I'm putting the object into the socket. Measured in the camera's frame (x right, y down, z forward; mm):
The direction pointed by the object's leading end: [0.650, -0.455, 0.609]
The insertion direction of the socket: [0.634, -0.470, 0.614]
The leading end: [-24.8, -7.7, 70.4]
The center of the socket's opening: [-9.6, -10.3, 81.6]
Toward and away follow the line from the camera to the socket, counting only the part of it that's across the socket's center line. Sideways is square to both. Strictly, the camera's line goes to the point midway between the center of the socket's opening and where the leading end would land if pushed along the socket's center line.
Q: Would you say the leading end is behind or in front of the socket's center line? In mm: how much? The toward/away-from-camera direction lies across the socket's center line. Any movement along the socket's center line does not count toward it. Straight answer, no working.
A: behind, 1.4 mm
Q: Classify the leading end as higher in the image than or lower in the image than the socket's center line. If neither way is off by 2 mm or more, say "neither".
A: higher
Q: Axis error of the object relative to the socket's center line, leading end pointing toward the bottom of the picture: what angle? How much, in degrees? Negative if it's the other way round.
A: 1
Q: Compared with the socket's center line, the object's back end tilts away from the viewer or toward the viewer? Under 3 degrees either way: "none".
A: none
